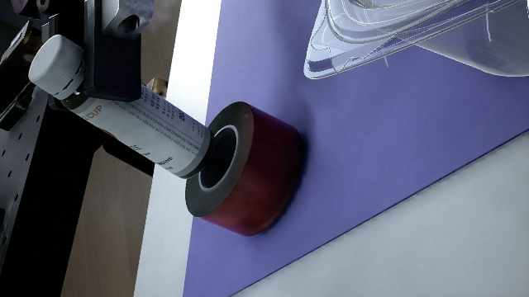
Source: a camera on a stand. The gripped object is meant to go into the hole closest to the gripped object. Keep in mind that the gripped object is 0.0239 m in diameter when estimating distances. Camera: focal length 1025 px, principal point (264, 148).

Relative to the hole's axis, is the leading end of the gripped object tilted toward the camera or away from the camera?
away
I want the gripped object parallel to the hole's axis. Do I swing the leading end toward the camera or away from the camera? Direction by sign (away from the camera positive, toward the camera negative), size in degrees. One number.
-6
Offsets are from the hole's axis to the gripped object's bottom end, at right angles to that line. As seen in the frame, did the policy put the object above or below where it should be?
Below
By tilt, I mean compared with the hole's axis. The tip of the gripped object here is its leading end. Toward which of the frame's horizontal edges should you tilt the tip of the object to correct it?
Toward the top edge
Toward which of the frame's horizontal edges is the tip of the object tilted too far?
Toward the bottom edge
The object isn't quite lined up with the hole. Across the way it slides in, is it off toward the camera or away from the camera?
away
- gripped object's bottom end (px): (197, 155)
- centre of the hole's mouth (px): (218, 157)
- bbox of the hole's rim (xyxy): [200, 128, 236, 187]
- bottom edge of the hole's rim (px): (205, 187)
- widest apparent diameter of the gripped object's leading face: 56 px
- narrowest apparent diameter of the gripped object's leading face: 27 px
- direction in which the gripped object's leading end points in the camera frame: [0.70, 0.48, 0.53]
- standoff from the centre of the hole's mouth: 7 mm
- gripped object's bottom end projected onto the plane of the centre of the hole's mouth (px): (212, 161)
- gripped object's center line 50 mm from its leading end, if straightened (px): (90, 109)
